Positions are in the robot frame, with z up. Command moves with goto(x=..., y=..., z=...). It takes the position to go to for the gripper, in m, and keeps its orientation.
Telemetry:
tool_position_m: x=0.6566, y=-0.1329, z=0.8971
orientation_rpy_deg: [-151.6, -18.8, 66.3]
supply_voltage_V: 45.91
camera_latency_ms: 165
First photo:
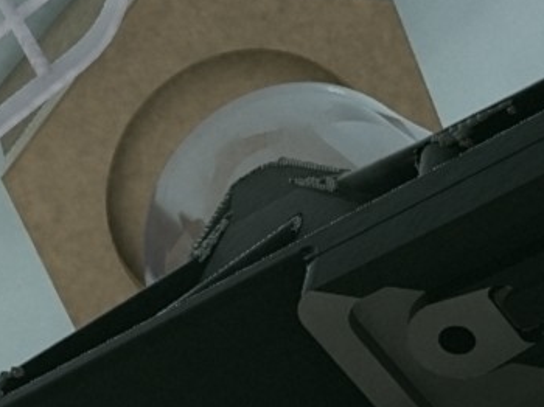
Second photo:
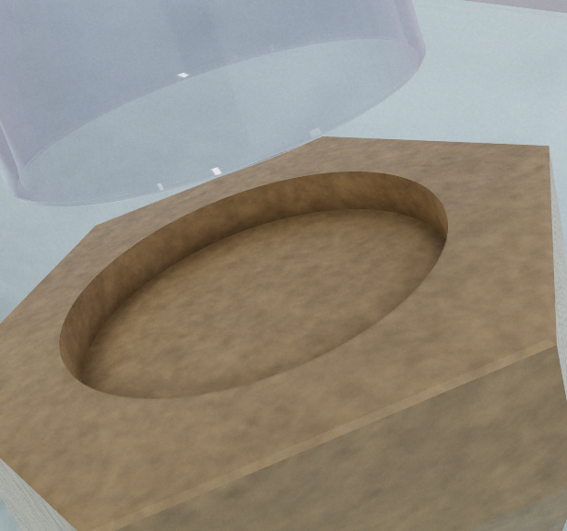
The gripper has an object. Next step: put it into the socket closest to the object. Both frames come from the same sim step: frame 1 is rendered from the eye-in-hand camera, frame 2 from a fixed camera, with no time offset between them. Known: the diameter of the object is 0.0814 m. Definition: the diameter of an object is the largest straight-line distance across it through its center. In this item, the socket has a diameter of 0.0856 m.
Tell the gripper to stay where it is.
goto(x=0.6566, y=-0.1329, z=0.8971)
